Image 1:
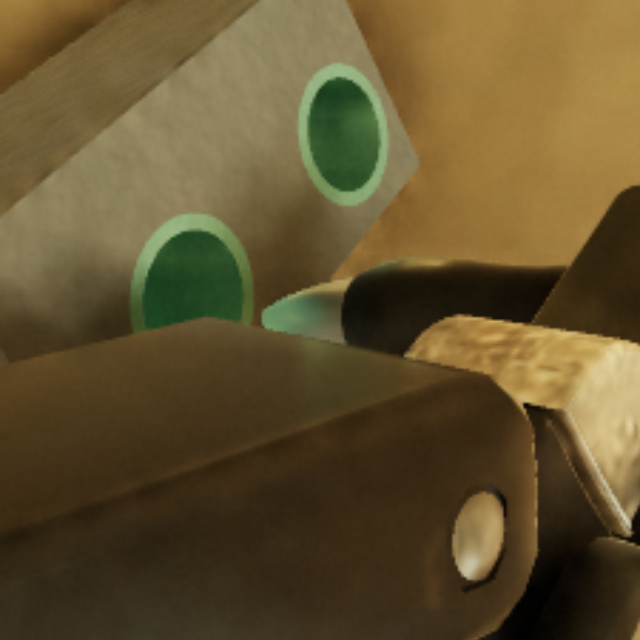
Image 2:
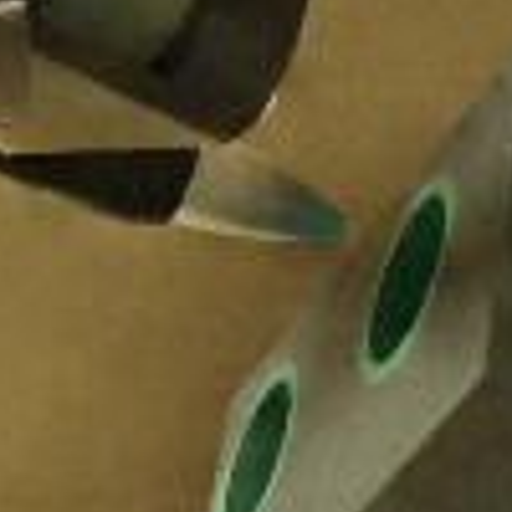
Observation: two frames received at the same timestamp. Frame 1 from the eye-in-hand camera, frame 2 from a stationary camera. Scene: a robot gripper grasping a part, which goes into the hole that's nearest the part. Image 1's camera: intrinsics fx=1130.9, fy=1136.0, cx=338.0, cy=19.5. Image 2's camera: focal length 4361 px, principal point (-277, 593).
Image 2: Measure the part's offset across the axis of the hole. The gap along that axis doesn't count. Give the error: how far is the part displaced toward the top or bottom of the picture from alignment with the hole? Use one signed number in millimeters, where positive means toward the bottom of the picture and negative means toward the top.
-2.8 mm

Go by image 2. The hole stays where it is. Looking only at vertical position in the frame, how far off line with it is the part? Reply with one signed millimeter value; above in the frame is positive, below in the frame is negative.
+2.8 mm

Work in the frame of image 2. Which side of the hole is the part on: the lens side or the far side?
the far side

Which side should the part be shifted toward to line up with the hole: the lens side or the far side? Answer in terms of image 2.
the lens side

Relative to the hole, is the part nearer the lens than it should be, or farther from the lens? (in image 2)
Farther
